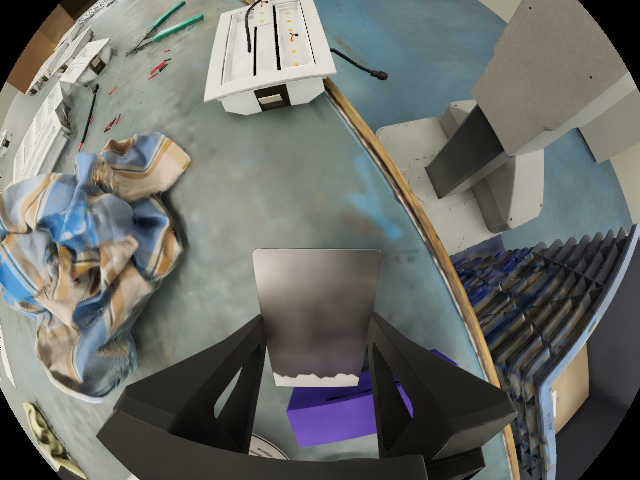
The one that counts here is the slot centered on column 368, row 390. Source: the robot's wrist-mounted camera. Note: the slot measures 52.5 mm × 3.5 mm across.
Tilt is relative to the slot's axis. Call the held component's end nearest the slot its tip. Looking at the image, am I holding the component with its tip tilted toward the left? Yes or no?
Yes
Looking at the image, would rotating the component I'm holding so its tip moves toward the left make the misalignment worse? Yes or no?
Yes
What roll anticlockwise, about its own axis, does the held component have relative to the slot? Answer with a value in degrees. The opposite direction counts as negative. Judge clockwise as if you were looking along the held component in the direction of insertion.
-1
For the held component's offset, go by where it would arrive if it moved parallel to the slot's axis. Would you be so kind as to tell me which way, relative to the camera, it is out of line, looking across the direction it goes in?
Away from the camera
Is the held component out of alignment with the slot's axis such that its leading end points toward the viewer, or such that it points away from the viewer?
Away
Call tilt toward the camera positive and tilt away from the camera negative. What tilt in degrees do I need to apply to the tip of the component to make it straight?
+33°
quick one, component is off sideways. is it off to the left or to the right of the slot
to the left
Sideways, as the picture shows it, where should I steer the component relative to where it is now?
Further right
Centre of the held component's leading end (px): (316, 386)
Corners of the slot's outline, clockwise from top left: (325, 398), (408, 377), (409, 379), (325, 401)
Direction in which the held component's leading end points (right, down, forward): [-0.01, 0.92, 0.40]
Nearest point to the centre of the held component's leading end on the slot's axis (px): (365, 377)
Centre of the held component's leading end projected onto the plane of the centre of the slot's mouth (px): (320, 398)
